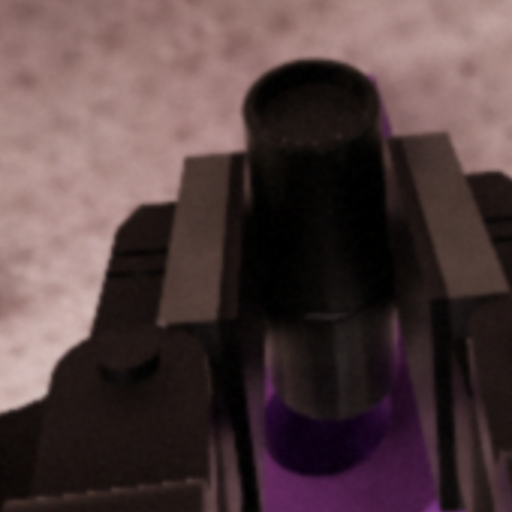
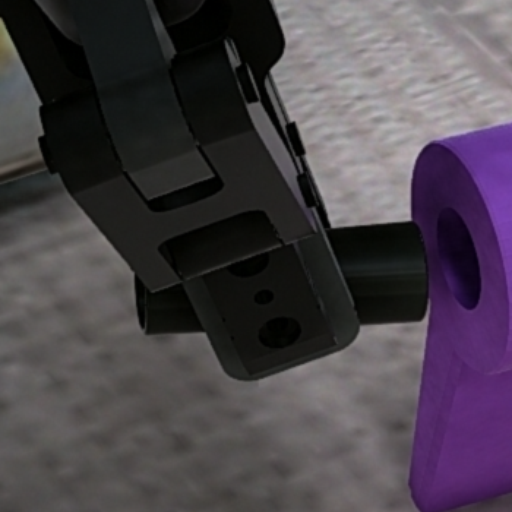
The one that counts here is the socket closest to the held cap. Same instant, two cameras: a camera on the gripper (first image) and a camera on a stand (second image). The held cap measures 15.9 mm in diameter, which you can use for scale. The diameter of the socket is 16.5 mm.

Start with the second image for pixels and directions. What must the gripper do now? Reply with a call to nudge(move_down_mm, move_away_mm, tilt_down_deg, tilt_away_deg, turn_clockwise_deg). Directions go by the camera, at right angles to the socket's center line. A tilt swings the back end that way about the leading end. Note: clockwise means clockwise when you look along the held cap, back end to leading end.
nudge(-0.4, -4.1, 10, -7, 0)
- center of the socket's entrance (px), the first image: [325, 417]
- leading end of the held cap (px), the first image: [332, 365]
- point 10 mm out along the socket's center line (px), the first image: [303, 370]
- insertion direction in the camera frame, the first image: [0.29, 0.70, 0.66]
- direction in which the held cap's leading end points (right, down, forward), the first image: [0.08, 0.71, 0.70]
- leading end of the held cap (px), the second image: [417, 271]
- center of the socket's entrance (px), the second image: [458, 258]
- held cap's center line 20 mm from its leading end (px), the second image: [292, 281]
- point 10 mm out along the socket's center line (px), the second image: [399, 273]
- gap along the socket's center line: 6 mm
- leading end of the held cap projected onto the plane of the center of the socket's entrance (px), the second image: [450, 263]
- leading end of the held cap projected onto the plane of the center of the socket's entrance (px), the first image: [344, 391]

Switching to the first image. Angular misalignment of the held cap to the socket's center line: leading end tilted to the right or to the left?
left

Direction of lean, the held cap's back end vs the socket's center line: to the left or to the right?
right
